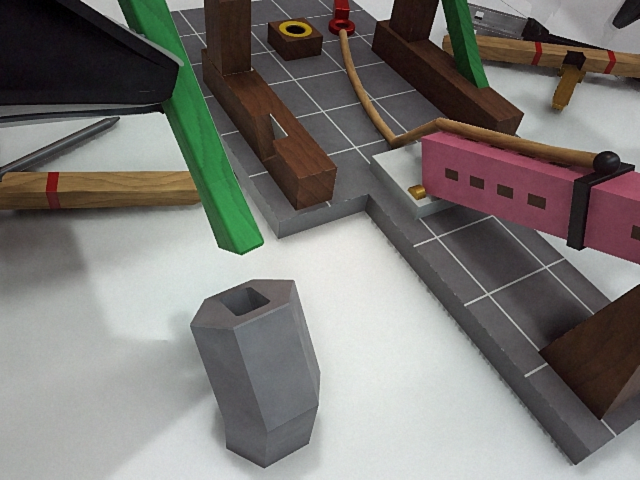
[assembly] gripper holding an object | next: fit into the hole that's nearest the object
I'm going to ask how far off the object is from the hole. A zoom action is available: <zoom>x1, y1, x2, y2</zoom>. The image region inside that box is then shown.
<zoom>80, 20, 430, 370</zoom>
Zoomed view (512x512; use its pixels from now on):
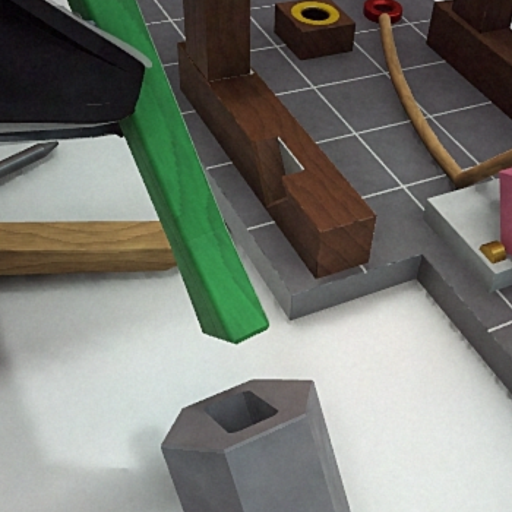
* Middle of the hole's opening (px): (239, 410)
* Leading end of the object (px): (237, 332)
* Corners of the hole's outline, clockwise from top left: (201, 408), (248, 389), (281, 412), (230, 434)
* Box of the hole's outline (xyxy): [201, 389, 281, 434]
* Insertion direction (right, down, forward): [0.24, 0.92, 0.29]
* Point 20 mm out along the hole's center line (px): (208, 312)
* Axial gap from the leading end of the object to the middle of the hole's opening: 15.9 mm
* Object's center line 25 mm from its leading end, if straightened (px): (194, 195)
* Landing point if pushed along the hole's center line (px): (261, 412)

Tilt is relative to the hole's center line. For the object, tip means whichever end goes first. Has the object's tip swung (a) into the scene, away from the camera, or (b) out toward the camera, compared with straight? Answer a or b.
b

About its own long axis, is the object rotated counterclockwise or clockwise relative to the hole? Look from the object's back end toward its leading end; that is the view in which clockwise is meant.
Counterclockwise

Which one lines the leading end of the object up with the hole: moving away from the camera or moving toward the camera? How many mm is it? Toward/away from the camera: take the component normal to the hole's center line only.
Away, 4.4 mm

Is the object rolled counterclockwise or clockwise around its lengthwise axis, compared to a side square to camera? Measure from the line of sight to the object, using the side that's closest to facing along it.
Counterclockwise

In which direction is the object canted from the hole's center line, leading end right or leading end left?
Right
